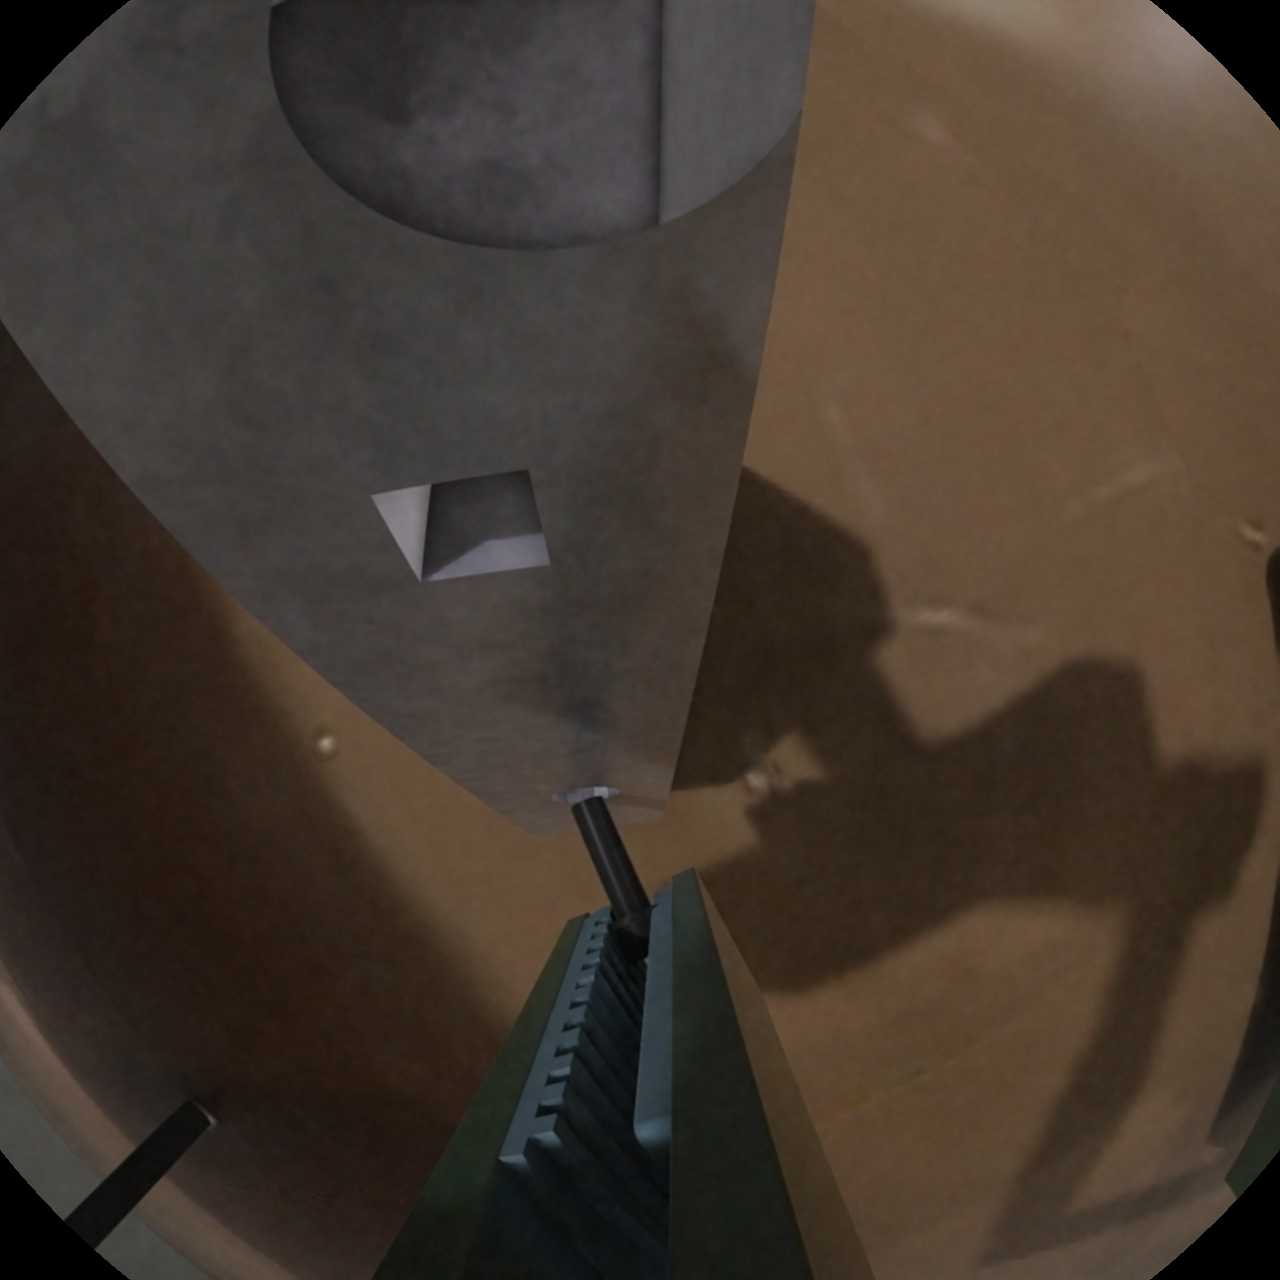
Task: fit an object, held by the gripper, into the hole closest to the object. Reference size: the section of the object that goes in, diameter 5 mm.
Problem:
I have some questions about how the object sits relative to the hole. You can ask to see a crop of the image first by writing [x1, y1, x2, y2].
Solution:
[500, 770, 730, 1000]
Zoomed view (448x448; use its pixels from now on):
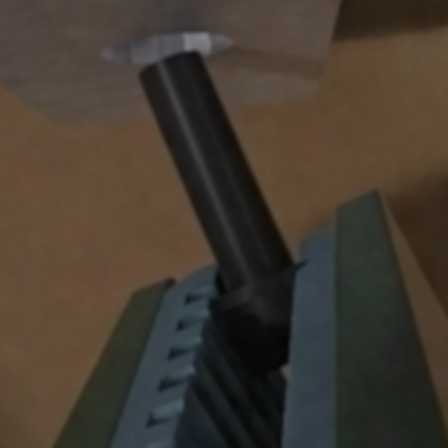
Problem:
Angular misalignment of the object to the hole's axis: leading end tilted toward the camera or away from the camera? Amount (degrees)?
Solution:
Away, 4°
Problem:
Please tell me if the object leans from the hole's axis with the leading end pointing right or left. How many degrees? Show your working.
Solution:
Leading end at (169, 64)
20 mm back along its center line: (281, 319)
If it were straight, that would be at (202, 339)
The difference has a component of 80.7 px right
At about 14.65 px/mm, that's 80.7 / 14.65 = 5.5 mm
Its tail end leans asin(5.5 / 20) = 16° that way, so its leading end points left
Final answer: Left, 16°
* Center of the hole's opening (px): (166, 49)
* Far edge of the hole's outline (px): (168, 61)
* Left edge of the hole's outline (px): (99, 55)
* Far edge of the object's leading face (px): (170, 73)
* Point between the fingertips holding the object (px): (324, 377)
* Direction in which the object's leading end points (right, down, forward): [-0.40, -0.79, 0.46]
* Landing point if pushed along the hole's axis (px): (166, 43)
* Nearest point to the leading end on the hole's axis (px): (169, 69)
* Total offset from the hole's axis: 2.0 mm
